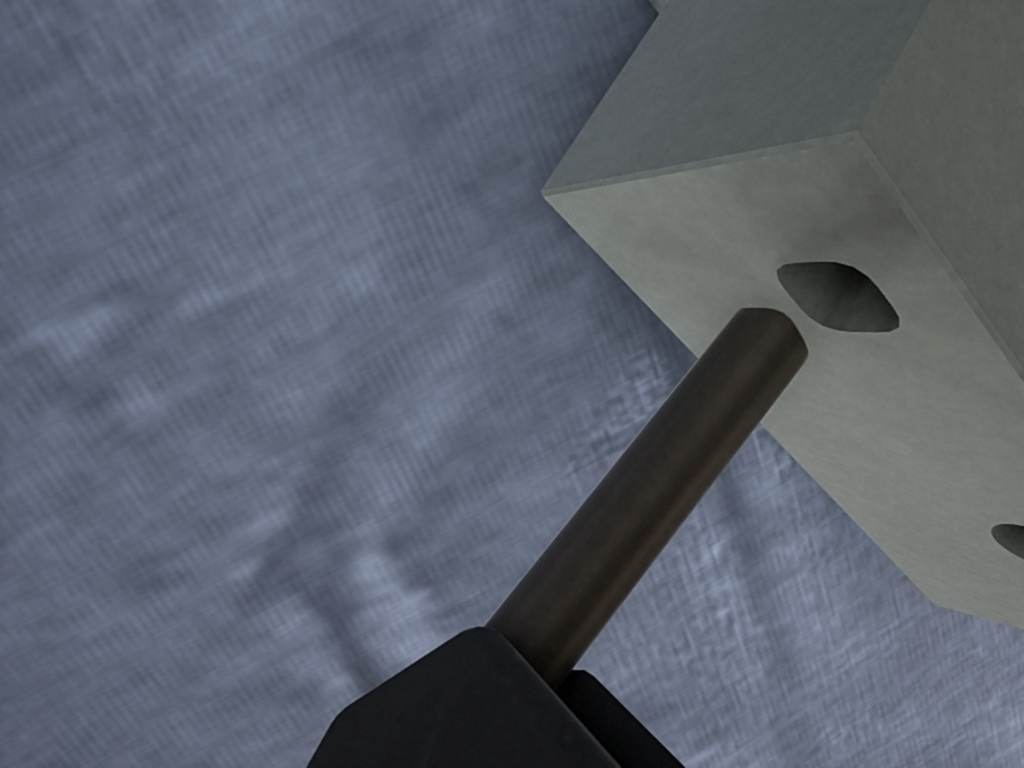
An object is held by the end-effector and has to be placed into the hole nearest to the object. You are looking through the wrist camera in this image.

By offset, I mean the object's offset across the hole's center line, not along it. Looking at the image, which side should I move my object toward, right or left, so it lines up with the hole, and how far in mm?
Right, 3.3 mm
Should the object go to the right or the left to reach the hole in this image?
The right
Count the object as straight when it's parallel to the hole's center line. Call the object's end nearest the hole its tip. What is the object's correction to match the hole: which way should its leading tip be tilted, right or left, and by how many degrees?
Left, 7.7 degrees
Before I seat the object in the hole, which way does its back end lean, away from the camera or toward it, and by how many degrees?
Toward the camera, by 4.8 degrees.
